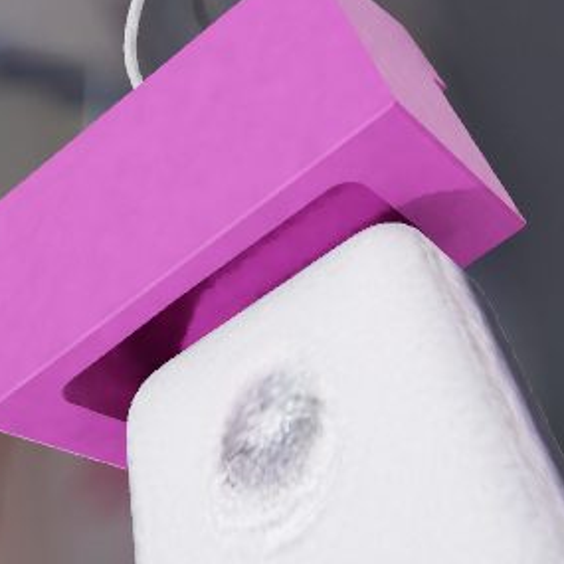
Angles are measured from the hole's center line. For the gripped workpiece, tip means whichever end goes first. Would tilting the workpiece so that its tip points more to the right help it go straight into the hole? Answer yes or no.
no
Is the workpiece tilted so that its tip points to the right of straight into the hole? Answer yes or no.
yes
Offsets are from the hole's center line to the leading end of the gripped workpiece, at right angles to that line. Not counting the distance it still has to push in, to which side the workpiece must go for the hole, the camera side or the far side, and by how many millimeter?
To the camera side, 2.4 mm.
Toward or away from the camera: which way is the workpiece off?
Away from the camera
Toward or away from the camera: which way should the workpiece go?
Toward the camera
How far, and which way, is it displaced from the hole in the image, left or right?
8.8 mm right
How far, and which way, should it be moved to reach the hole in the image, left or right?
8.8 mm left
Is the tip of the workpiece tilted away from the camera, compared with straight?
Yes
